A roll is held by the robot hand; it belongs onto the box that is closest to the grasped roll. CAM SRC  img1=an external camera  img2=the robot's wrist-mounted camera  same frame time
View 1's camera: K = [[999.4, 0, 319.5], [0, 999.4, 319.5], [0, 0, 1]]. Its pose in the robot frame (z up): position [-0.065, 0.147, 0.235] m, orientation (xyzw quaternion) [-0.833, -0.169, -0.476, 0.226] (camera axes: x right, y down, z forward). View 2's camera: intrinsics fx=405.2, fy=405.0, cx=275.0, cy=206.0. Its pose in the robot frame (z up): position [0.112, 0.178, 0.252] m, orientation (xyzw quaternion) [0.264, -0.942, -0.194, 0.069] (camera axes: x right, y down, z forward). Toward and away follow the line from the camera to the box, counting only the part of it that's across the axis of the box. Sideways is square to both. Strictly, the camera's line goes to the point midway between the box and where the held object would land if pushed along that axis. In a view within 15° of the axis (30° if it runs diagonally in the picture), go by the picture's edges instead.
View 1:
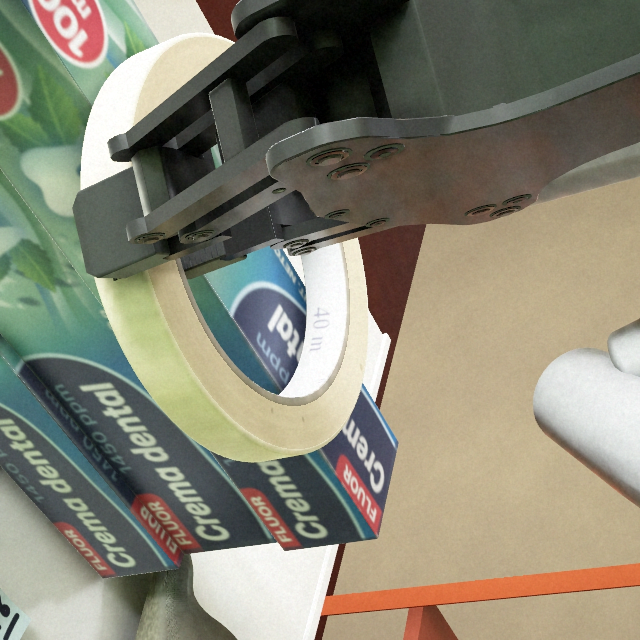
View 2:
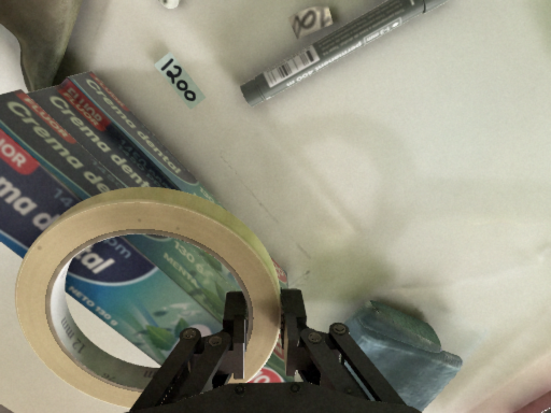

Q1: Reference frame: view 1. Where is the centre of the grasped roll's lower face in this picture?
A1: (225, 254)

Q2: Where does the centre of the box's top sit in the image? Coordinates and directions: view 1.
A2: (248, 262)

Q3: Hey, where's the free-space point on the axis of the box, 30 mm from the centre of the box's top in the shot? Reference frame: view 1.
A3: (349, 234)

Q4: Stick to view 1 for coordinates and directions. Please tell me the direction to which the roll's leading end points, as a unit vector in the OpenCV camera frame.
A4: [-0.86, 0.22, 0.46]

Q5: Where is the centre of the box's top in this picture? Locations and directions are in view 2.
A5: (129, 295)

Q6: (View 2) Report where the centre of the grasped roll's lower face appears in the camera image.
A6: (158, 299)

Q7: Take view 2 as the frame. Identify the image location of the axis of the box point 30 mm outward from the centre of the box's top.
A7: (104, 345)

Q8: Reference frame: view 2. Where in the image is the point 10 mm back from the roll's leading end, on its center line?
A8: (153, 314)

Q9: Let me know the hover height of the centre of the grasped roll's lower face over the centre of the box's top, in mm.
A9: 1.3 mm

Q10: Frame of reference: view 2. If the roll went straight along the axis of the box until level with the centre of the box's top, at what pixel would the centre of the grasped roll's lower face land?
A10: (159, 297)

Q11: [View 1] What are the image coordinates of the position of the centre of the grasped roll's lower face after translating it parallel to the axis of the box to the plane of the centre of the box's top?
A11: (221, 255)

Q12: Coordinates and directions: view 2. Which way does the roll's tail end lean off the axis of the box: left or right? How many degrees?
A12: right, 1 degree
